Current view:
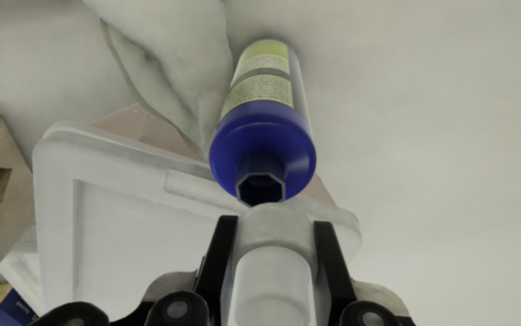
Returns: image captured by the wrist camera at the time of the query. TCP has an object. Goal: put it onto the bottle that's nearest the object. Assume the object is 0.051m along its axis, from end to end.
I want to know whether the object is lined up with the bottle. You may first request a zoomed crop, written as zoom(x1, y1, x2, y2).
zoom(180, 36, 470, 326)
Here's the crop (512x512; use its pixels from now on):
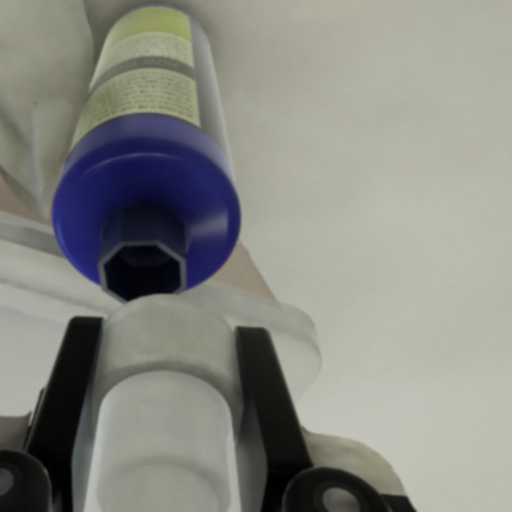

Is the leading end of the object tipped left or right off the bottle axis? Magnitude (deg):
1° right

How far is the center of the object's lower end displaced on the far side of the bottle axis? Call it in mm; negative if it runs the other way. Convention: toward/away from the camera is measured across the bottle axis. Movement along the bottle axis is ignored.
-2

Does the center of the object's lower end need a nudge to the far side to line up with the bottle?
Yes

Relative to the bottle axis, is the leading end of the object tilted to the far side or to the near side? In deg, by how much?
7° to the far side

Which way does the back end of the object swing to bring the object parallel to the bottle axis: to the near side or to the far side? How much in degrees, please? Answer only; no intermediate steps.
7° to the far side
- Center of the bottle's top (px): [142, 275]
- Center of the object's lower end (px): [166, 351]
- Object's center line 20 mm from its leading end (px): [164, 434]
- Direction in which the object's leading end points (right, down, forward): [0.06, -0.47, 0.88]
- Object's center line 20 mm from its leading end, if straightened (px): [166, 444]
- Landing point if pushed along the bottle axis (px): [166, 270]
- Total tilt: 7°
